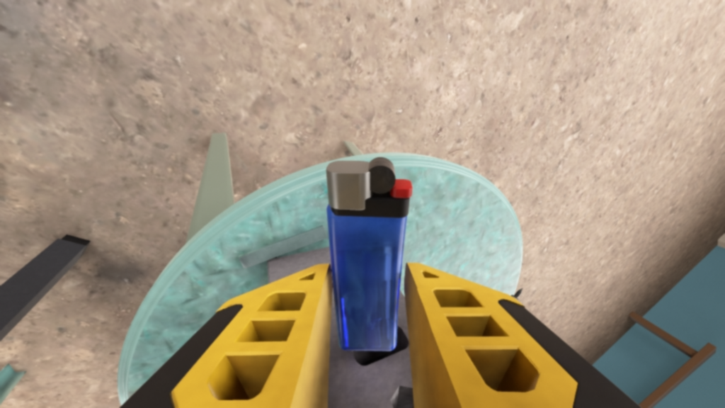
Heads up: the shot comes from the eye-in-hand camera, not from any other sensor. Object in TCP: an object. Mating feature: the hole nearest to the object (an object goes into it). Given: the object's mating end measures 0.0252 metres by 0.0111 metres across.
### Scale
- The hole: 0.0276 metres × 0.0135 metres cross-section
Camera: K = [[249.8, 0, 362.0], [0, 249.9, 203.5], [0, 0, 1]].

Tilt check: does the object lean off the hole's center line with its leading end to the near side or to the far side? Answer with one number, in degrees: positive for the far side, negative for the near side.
2
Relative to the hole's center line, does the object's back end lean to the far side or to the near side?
Near side
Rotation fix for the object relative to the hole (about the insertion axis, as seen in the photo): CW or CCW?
CCW
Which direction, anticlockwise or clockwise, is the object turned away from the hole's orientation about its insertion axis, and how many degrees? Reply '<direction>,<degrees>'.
clockwise,25
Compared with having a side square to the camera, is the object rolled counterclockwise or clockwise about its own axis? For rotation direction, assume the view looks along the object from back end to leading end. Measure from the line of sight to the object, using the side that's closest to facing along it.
Clockwise
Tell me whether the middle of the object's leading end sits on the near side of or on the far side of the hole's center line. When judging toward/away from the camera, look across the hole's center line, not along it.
Near side
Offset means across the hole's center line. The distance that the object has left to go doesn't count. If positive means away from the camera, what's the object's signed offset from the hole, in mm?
-6.7 mm
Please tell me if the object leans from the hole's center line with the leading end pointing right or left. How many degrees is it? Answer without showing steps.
0°
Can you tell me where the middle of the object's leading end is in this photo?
(367, 339)
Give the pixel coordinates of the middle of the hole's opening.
(380, 344)
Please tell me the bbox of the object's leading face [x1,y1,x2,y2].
[338, 327, 396, 352]
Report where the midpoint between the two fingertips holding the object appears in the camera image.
(368, 270)
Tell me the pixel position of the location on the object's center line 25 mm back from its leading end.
(368, 299)
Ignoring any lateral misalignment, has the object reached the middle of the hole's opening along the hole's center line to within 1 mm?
No
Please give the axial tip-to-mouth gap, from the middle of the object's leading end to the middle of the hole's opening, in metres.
0.0126 m
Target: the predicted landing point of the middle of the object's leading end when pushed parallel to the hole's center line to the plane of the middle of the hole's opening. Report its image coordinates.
(367, 357)
